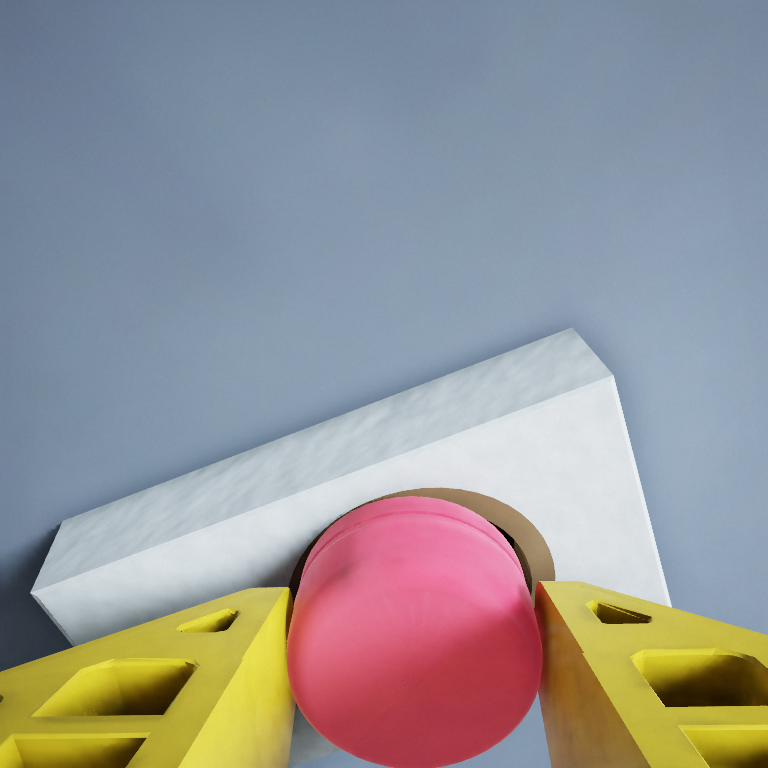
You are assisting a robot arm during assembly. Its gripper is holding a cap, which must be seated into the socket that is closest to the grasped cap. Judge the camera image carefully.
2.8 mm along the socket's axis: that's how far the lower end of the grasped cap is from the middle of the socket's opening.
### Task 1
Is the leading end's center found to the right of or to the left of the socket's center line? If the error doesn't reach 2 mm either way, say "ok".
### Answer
ok
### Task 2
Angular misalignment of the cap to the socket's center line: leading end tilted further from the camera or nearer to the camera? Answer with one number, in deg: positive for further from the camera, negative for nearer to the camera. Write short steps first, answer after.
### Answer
If it were straight, the cap would be seen about 43° from end-on
It's seen about 35° from end-on
Its rear end leans 43 - 35 = 8° nearer to the camera, so its leading end points further from the camera
So: 8
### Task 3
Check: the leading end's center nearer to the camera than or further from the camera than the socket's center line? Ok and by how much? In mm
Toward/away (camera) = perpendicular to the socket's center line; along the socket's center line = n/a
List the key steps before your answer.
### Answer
Leading end at (412, 594), socket at (423, 600)
Gap along the axis ≈ 2.8 mm
Pushed straight in, it lands at (409, 580)
Its miss has a component of 21.9 px nearer to the camera
Scale that way ≈ 5.29 px/mm
Offset = 21.9 / 5.29 = 4.1 mm
So: 4.1 mm nearer
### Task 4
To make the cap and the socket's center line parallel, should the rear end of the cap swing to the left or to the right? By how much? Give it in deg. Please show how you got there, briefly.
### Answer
Leading end at (412, 594)
10 mm back along its center line: (413, 641)
If it were straight, that would be at (423, 649)
The difference has a component of 8.1 px to the left
At about 7.87 px/mm, that's 8.1 / 7.87 = 1.0 mm
Its rear end leans asin(1.0 / 10) = 6° that way, so its leading end points to the right
So: 6 deg right
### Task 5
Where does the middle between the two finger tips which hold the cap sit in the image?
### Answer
(414, 619)
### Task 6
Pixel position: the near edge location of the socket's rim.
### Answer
(405, 512)
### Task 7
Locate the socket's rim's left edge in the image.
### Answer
(314, 623)
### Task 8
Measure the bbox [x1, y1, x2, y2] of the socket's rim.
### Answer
[311, 509, 532, 680]
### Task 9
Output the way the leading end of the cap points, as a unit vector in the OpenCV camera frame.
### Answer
[0.02, -0.34, 0.94]
